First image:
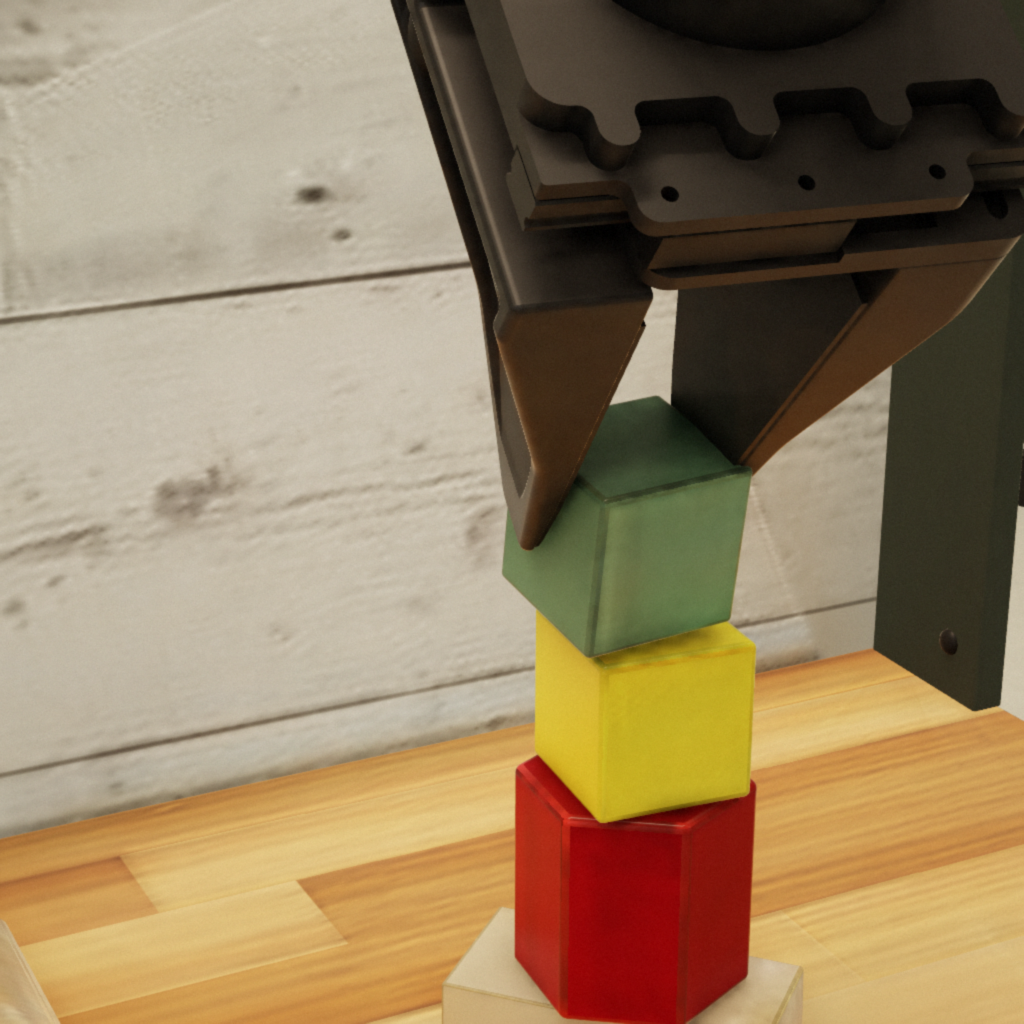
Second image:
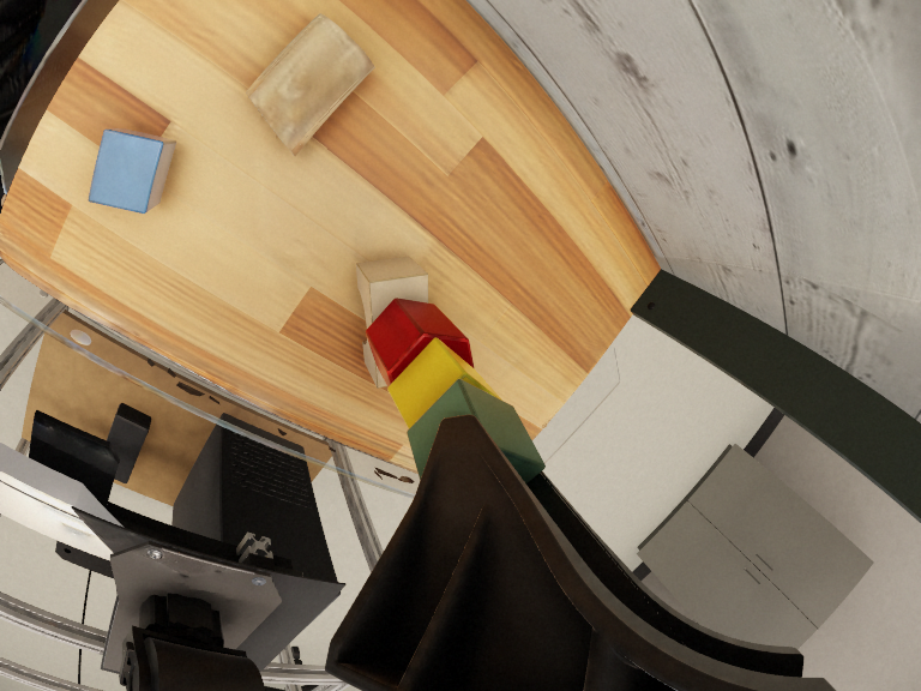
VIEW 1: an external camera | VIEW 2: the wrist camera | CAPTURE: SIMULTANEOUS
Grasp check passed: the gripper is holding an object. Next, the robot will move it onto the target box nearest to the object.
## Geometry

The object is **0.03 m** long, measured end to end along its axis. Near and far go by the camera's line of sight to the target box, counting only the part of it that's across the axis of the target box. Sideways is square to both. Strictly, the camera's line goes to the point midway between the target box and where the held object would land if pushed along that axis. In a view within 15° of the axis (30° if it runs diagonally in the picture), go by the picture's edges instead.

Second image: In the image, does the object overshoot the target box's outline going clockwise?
No.
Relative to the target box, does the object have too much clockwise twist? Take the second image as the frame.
No.
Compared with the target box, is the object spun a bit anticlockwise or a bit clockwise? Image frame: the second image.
anticlockwise
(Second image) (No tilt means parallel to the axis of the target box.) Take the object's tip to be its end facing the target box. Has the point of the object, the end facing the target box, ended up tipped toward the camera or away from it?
Toward the camera
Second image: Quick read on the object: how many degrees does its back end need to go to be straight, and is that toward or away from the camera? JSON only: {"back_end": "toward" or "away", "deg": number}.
{"back_end": "toward", "deg": 3}
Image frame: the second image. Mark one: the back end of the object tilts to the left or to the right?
left
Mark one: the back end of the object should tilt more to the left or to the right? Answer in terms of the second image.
right
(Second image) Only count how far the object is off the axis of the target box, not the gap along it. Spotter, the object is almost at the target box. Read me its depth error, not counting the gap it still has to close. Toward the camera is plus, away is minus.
+5.4 mm
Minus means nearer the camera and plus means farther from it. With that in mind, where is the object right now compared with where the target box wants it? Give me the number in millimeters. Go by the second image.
-5.4 mm
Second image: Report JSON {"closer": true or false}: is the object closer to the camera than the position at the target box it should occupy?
{"closer": true}
